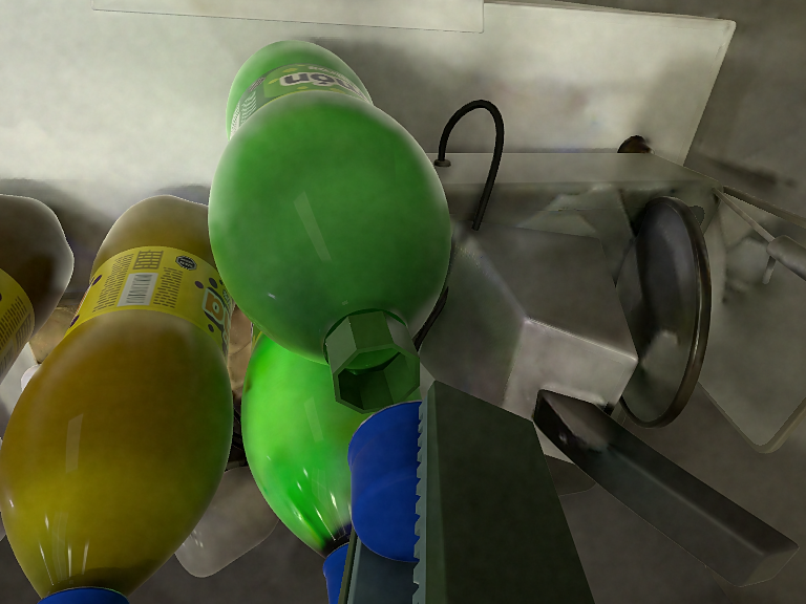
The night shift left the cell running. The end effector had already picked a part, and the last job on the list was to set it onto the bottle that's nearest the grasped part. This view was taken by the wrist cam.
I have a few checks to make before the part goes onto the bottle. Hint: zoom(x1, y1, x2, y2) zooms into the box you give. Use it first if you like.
zoom(270, 260, 520, 510)
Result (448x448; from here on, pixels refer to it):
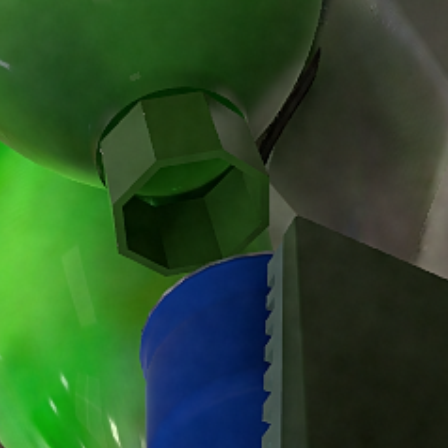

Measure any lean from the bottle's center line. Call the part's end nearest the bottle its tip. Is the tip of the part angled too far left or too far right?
Too far right

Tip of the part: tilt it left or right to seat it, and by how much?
Left by 8°

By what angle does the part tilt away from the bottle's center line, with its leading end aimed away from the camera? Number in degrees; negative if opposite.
+6

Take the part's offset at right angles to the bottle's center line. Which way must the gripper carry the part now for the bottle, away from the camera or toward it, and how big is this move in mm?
Toward the camera, 2 mm.

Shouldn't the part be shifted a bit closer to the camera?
Yes
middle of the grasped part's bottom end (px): (262, 344)
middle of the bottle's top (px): (193, 215)
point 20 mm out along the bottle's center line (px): (223, 318)
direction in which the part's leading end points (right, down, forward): [-0.08, -0.50, 0.86]

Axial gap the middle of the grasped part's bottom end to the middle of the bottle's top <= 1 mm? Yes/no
no
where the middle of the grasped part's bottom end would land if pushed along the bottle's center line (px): (220, 218)
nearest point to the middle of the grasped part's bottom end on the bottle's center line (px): (231, 343)
